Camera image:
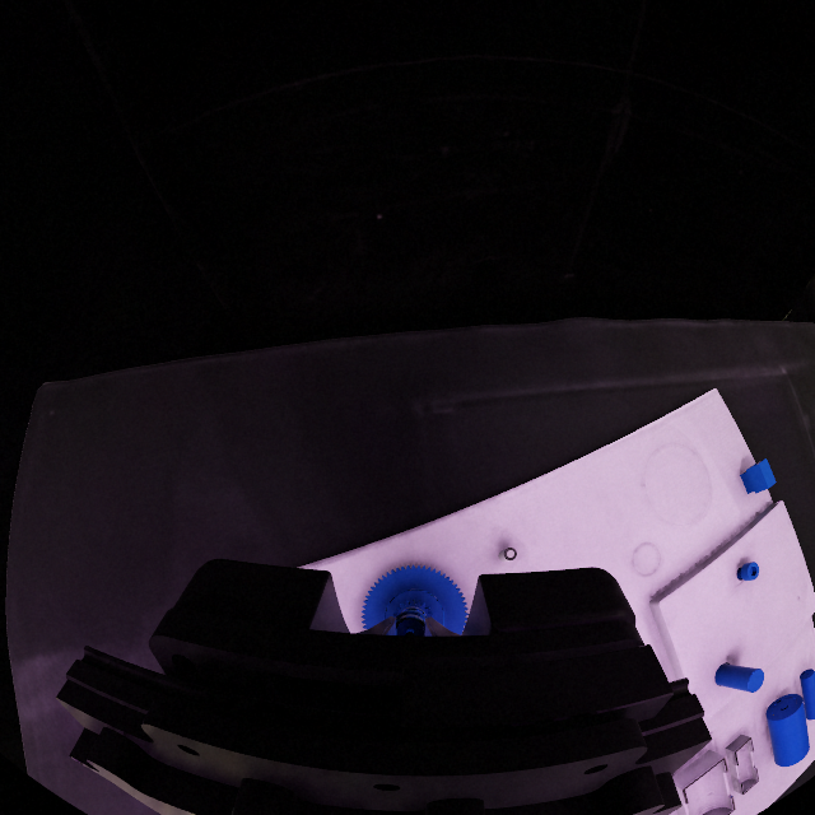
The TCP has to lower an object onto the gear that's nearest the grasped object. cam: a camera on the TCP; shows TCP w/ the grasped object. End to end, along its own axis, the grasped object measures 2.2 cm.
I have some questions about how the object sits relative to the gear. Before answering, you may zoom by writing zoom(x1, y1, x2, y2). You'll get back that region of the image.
zoom(350, 540, 480, 670)
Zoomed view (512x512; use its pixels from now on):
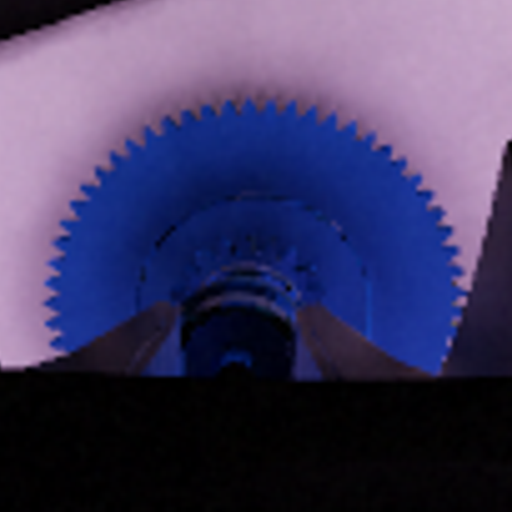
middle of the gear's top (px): (245, 325)
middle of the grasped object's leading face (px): (239, 338)
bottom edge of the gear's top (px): (245, 382)
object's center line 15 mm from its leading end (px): (236, 365)
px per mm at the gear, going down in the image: 7.5
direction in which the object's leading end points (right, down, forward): [0.03, 0.34, 0.94]
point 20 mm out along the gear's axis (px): (240, 343)
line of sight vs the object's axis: 11°
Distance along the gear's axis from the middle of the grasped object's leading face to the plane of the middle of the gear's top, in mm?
Can't tell exactly when looking along the axis: roughly 22 to 44 mm. A look from the side would settle it.
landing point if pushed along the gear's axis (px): (246, 310)
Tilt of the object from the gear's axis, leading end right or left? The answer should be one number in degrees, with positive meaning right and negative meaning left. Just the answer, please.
-1
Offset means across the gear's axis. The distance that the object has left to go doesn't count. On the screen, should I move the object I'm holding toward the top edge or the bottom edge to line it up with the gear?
bottom
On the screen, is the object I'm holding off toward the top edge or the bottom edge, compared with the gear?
top
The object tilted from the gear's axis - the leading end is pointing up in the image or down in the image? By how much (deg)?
up, 4°
